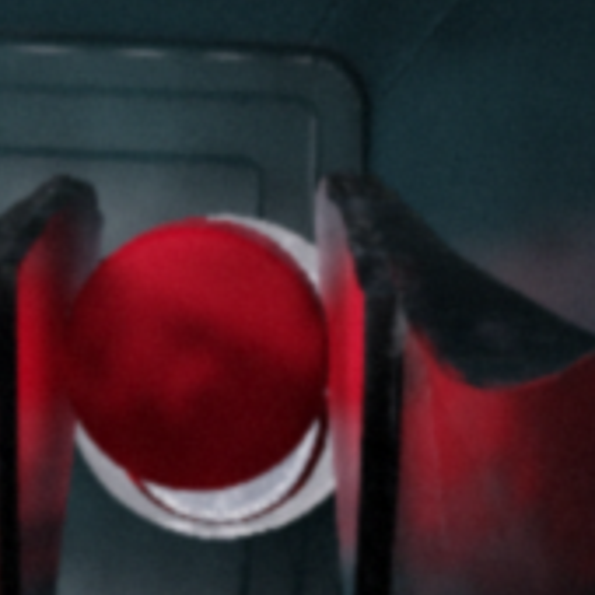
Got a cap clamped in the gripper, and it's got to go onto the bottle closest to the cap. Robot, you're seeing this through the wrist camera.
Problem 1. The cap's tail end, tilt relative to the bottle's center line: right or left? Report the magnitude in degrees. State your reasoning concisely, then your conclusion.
Leading end at (202, 344)
10 mm back along its center line: (195, 359)
If it were straight, that would be at (201, 349)
The difference has a component of 5.7 px left
At about 8.65 px/mm, that's 5.7 / 8.65 = 0.7 mm
Its tail end leans asin(0.7 / 10) = 4° that way, so its leading end points right
Final answer: 4° left

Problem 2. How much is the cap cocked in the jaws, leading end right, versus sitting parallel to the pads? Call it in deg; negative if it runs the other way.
1

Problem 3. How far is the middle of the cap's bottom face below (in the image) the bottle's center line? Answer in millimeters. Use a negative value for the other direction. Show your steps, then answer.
Leading end at (202, 344), bottle at (218, 430)
Gap along the axis ≈ 5.5 mm
Pushed straight on, it lands at (203, 341)
Its miss has a component of 88.8 px up in the image
Scale that way ≈ 7.64 px/mm
Offset = 88.8 / 7.64 = 11.6 mm
Final answer: -11.6

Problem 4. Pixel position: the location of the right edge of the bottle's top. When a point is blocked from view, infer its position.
(314, 429)

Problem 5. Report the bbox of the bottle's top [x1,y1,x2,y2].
[124, 336, 312, 521]
